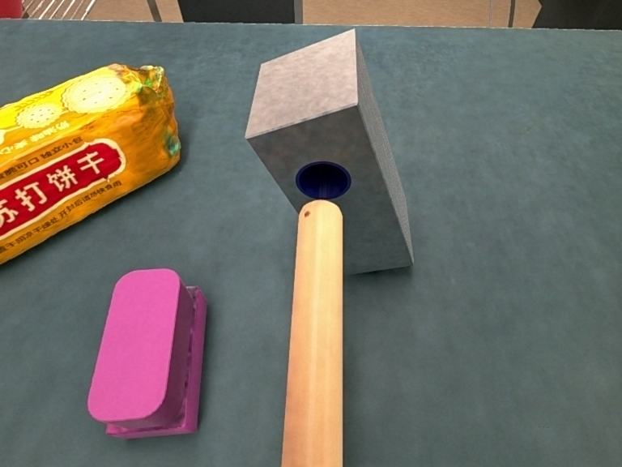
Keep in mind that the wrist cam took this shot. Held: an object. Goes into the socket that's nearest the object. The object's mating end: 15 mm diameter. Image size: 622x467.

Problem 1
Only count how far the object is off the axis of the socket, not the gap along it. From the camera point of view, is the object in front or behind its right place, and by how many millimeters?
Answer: In front, 5.3 mm

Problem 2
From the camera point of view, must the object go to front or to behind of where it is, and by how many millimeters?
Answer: To behind, 5.3 mm

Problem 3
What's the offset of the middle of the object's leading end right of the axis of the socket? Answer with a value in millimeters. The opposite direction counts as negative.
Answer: -0.4

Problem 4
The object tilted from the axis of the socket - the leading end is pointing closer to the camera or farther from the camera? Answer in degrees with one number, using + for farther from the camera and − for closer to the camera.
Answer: -5

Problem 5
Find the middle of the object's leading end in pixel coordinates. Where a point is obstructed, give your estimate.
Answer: (321, 205)

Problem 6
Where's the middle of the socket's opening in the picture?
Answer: (323, 181)

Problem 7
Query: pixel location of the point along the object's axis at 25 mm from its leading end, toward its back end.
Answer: (318, 271)

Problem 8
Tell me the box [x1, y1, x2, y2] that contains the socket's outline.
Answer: [299, 163, 347, 197]

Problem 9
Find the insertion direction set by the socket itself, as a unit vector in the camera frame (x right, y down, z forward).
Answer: [0.05, -0.82, 0.57]

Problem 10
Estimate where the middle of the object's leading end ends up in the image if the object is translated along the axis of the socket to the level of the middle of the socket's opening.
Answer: (322, 171)

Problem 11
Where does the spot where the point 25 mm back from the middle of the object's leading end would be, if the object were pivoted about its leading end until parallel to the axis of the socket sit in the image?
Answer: (318, 268)
